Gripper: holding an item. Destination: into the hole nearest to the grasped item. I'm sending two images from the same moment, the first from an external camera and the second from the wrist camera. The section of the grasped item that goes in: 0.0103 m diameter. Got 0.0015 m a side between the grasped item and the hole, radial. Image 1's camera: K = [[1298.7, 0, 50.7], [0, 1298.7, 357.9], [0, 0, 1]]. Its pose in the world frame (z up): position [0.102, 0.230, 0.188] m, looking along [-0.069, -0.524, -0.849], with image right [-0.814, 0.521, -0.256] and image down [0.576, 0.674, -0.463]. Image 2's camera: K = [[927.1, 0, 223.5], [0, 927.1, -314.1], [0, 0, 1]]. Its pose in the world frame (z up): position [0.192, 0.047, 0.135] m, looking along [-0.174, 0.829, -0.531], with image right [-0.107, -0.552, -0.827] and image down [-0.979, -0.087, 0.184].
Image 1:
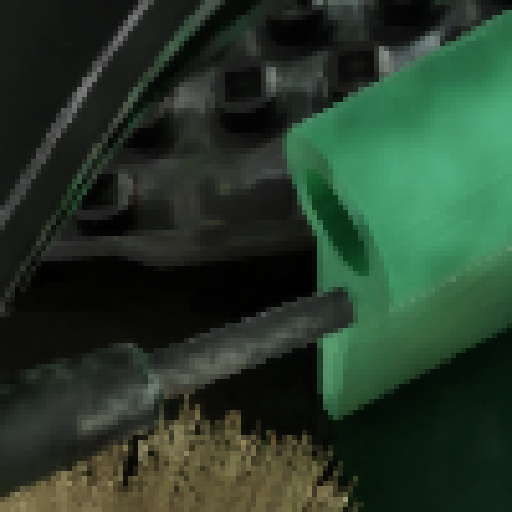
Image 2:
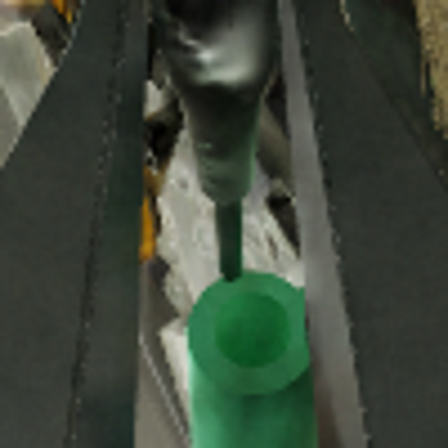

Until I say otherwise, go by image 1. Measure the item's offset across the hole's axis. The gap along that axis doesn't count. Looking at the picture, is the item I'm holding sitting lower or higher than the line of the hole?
lower
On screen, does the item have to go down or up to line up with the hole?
Up
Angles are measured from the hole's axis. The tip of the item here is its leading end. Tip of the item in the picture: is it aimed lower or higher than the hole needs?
lower
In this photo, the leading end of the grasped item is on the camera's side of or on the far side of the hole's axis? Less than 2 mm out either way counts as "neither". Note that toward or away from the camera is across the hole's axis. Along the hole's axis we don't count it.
Camera's side
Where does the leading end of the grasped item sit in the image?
(347, 305)
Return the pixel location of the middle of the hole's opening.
(336, 223)
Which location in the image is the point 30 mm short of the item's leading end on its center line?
(79, 407)
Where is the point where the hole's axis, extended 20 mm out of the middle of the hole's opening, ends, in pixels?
(171, 312)
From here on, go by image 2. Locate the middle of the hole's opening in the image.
(251, 328)
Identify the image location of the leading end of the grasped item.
(231, 269)
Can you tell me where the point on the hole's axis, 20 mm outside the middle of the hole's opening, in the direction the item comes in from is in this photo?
(249, 234)
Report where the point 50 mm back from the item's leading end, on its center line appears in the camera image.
(218, 56)
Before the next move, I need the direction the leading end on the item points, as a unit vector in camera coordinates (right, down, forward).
[0.04, 0.91, 0.41]
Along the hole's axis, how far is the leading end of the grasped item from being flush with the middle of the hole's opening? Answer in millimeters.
3.8 mm
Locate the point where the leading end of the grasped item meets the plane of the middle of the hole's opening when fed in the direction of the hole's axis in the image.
(231, 286)
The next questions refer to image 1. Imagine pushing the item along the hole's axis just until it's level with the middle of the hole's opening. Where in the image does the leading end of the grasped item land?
(379, 287)
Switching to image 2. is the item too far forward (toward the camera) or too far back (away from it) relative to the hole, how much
too far back, 7.9 mm
